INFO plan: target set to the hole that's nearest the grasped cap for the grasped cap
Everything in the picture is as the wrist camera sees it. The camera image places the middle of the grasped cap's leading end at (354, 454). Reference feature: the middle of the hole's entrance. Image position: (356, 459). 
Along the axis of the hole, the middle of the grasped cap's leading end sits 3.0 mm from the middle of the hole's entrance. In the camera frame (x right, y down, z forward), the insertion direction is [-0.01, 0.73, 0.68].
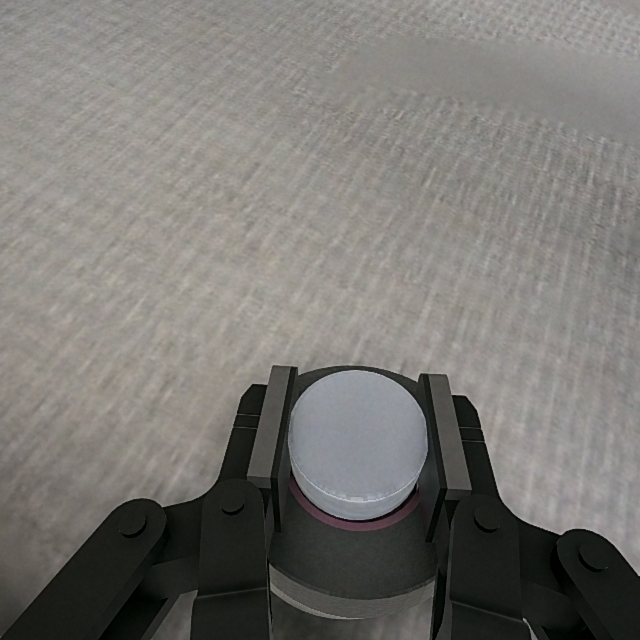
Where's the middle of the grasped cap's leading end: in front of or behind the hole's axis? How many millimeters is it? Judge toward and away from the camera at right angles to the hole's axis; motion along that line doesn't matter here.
in front, 0.6 mm
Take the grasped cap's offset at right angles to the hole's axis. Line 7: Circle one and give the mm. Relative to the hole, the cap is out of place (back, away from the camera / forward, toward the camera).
Forward, toward the camera, 0.6 mm
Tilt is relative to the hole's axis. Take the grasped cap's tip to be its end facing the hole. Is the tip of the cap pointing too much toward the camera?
No
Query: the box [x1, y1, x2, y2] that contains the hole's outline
[291, 406, 421, 523]
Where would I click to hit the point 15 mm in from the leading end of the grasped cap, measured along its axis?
(357, 431)
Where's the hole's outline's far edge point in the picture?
(361, 407)
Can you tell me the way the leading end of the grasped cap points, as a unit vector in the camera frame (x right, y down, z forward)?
[0.01, 0.60, 0.80]
